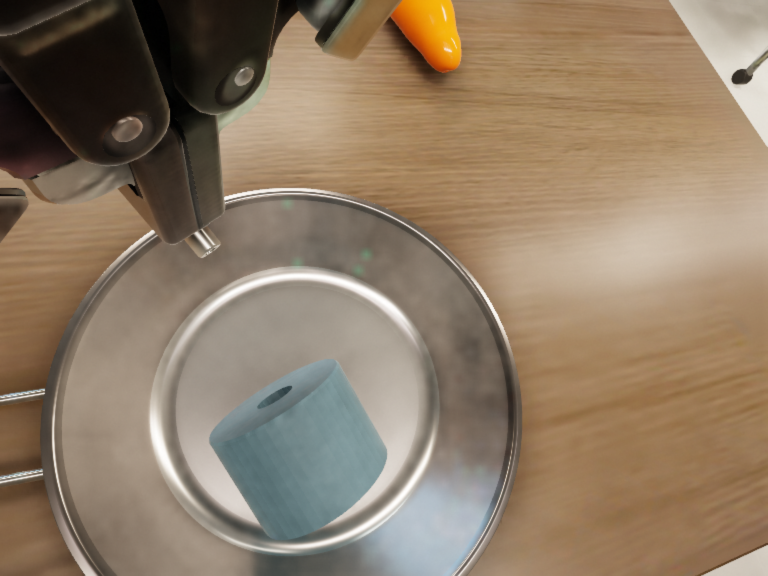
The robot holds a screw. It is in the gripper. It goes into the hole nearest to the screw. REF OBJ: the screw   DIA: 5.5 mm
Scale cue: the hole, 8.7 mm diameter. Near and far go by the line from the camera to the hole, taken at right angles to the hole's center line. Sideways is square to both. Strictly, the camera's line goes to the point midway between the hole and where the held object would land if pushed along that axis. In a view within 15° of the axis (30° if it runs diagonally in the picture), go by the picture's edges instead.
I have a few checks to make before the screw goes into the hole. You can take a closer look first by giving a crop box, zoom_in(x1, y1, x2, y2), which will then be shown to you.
zoom_in(140, 170, 450, 480)
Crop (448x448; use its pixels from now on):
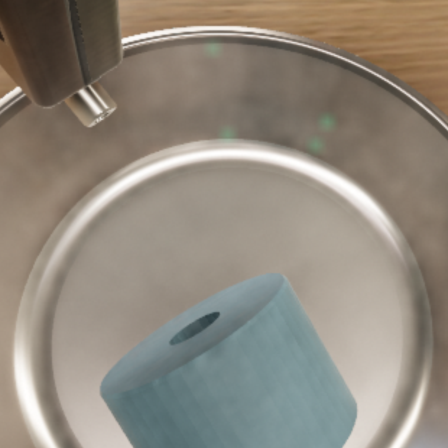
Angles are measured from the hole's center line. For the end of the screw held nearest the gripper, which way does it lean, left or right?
left
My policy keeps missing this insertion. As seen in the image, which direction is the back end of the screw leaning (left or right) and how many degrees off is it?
Left, 9 degrees
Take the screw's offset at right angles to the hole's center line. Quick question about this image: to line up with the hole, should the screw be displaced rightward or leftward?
It should be displaced leftward.
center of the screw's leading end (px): (102, 117)
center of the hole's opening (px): (194, 328)
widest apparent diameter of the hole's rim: 59 px
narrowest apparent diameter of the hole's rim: 12 px
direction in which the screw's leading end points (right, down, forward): [0.59, 0.79, 0.17]
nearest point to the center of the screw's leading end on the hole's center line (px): (77, 129)
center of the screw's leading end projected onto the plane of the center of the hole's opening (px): (217, 313)
